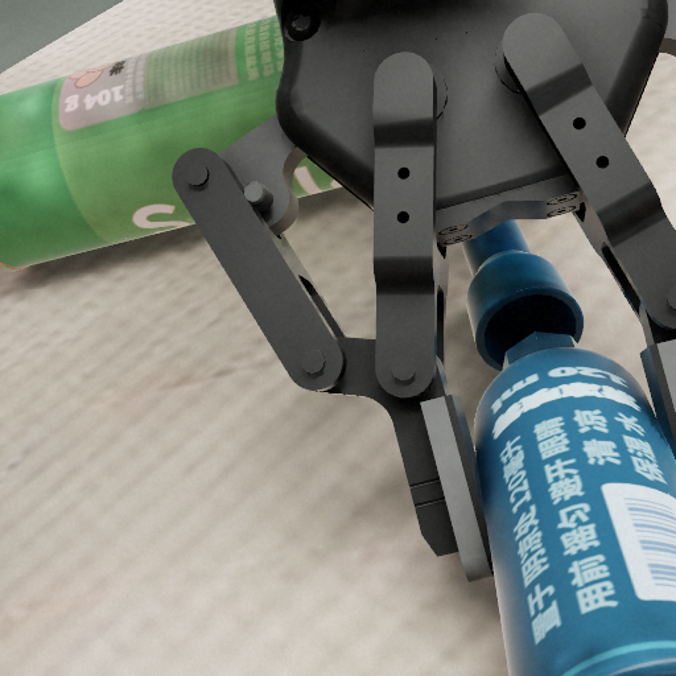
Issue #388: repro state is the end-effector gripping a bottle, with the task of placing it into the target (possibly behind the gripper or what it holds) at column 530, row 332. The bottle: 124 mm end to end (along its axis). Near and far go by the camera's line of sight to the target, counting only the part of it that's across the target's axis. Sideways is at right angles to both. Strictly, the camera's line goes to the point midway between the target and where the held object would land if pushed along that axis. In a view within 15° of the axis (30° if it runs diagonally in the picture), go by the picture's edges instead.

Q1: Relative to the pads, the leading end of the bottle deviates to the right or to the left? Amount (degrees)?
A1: 0°
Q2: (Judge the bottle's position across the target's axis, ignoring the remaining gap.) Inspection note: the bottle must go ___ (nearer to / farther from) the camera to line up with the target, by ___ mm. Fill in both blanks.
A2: Nearer to, 2 mm
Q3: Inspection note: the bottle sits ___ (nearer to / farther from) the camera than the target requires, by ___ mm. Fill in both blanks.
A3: Farther from, 2 mm
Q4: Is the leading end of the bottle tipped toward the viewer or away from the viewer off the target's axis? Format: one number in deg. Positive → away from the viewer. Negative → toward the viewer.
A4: 14
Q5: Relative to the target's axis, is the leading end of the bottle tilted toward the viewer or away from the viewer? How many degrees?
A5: away, 14°
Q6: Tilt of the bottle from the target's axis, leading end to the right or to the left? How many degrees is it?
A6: right, 3°
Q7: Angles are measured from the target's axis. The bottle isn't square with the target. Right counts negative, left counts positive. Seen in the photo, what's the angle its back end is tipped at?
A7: 3°
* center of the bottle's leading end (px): [545, 371]
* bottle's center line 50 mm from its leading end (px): [578, 483]
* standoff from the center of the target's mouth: 13 mm
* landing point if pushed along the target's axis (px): [531, 339]
